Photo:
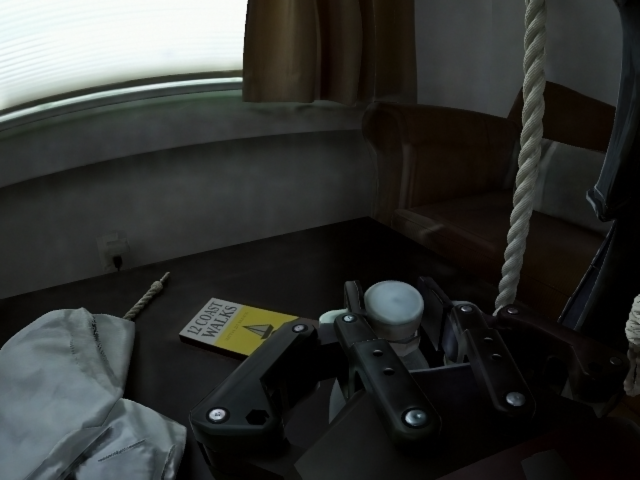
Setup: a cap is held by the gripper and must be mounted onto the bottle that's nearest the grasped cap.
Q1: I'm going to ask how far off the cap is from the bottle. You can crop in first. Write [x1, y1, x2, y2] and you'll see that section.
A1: [310, 260, 430, 380]
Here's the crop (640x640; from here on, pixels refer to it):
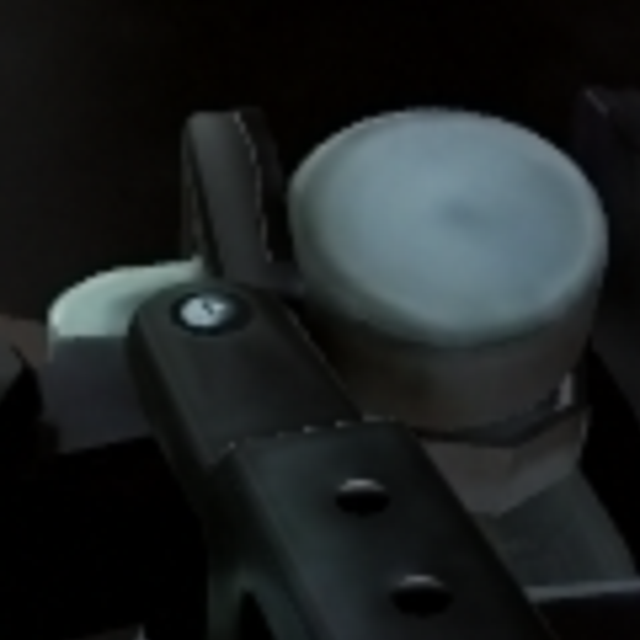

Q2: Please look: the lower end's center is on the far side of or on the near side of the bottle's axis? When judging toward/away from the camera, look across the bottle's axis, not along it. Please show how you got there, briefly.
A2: Lower end at (433, 302), bottle at (466, 360)
Gap along the axis ≈ 3.6 mm
Pushed straight on, it lands at (428, 332)
Its miss has a component of 21.8 px to the far side
Scale that way ≈ 6.76 px/mm
Offset = 21.8 / 6.76 = 3.2 mm
=> far side

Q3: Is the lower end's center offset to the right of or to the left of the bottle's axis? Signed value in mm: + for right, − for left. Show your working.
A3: Lower end at (433, 302), bottle at (466, 360)
Gap along the axis ≈ 3.6 mm
Pushed straight on, it lands at (428, 332)
Its miss has a component of 42.4 px left
Scale that way ≈ 10.69 px/mm
Offset = 42.4 / 10.69 = 4.0 mm
=> -4.0

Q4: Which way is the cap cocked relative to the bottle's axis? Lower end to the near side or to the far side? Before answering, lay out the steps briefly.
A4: Lower end at (433, 302)
10 mm back along its center line: (443, 230)
If it were straight, that would be at (447, 215)
The difference has a component of 13.2 px to the near side
At about 6.47 px/mm, that's 13.2 / 6.47 = 2.0 mm
Its top leans asin(2.0 / 10) = 12° that way, so its lower end points to the far side
=> far side
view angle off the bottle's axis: 51 degrees
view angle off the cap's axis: 41 degrees
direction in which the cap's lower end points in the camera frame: [0.05, 0.80, 0.60]
